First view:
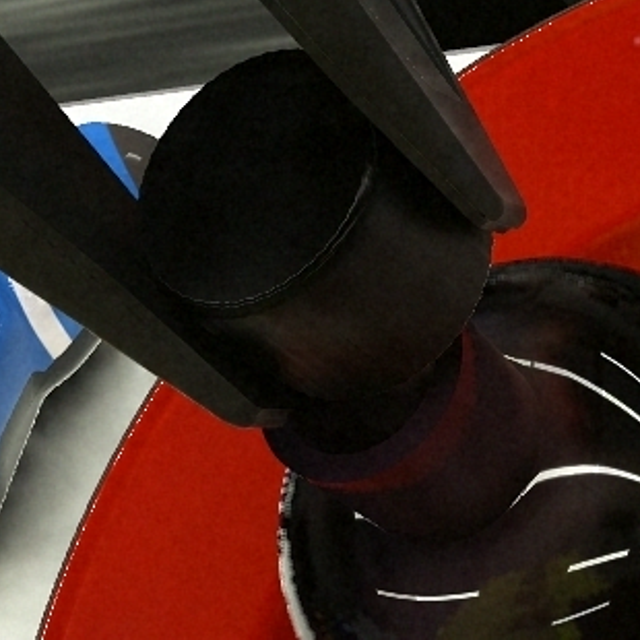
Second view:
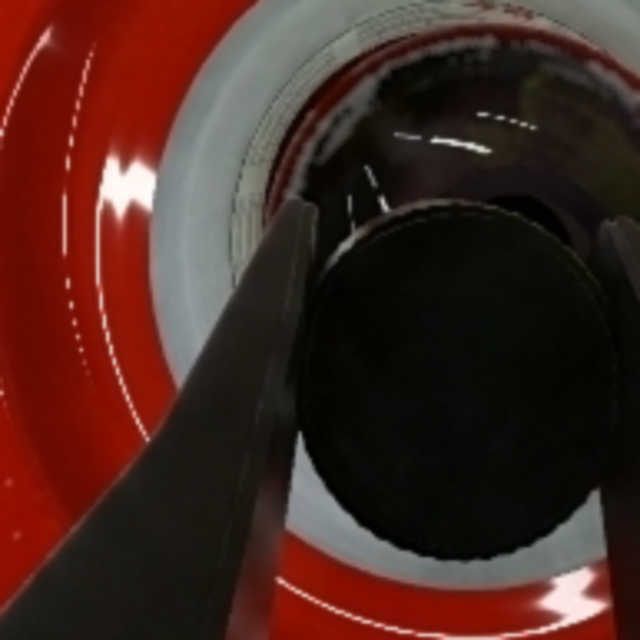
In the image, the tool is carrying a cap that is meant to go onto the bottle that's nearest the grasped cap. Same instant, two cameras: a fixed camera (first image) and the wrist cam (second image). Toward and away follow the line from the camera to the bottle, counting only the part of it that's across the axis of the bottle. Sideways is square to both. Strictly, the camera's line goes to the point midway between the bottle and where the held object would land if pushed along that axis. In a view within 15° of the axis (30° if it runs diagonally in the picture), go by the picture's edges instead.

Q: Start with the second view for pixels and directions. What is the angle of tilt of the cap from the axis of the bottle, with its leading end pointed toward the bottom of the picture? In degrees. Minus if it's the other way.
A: 2

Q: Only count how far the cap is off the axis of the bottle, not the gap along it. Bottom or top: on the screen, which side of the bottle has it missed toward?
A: bottom

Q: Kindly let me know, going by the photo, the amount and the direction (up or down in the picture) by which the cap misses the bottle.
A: Down, 5.4 mm

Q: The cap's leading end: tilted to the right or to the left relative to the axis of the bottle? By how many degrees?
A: 3 deg left
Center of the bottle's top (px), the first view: (356, 372)
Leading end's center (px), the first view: (369, 268)
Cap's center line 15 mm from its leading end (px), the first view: (282, 204)
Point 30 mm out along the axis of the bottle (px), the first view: (180, 230)
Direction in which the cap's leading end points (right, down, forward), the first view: [0.57, 0.42, 0.71]
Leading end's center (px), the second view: (444, 347)
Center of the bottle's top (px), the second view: (518, 282)
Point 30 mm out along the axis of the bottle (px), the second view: (551, 318)
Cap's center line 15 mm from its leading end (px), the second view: (457, 366)
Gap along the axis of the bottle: 3.9 mm
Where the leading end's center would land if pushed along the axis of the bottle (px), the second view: (443, 342)
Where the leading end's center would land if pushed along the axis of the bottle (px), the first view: (389, 285)
